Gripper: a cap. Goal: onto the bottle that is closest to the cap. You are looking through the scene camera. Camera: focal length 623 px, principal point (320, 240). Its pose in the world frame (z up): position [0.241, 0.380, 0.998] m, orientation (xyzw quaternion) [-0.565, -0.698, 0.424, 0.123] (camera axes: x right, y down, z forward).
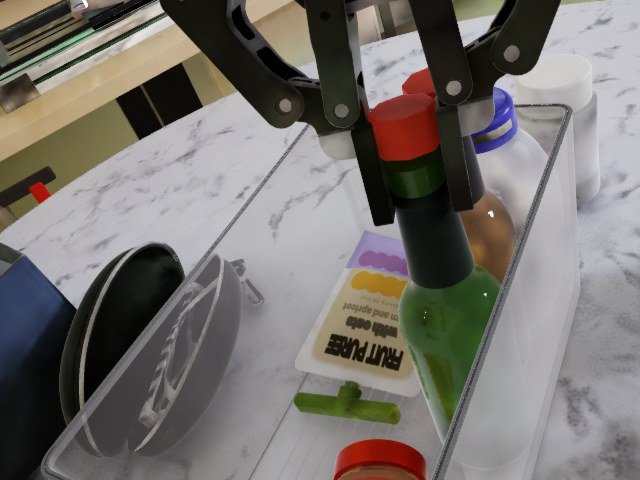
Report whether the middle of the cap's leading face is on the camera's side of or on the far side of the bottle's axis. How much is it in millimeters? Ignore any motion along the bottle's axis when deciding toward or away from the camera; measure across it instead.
0 mm

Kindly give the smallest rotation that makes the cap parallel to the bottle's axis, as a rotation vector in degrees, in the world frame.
[-1, 8, 0]

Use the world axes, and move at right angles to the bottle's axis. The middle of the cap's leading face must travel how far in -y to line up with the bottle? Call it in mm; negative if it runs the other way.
1

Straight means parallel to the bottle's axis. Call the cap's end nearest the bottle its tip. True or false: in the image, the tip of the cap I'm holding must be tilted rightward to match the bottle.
True

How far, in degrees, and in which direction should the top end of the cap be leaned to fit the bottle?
2° to the left

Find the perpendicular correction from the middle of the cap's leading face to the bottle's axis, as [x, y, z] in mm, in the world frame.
[0.0, -0.6, 0.0]

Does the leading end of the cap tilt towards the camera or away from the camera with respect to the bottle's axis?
Towards

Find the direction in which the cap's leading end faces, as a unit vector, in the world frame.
[0.13, 0.02, -0.99]
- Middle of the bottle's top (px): (410, 154)
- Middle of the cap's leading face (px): (409, 144)
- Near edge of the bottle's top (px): (414, 170)
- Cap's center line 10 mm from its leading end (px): (403, 118)
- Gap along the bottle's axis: 4 mm
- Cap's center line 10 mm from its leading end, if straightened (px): (403, 120)
